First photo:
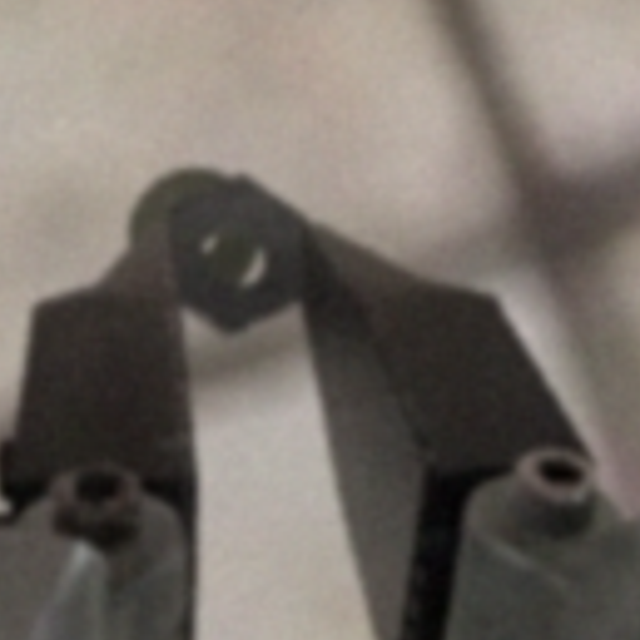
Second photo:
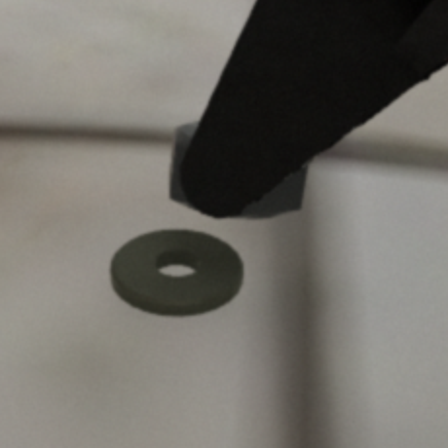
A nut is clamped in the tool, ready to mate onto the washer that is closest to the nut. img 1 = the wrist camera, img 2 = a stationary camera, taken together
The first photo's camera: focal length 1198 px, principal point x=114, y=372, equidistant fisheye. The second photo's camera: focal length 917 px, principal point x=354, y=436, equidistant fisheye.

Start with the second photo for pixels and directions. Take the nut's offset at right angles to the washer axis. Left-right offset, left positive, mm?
-6.1 mm

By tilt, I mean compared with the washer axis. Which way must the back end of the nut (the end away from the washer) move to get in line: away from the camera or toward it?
Toward it

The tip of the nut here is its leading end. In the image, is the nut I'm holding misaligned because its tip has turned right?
No

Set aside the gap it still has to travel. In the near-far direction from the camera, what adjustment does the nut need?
Move it nearer the camera.
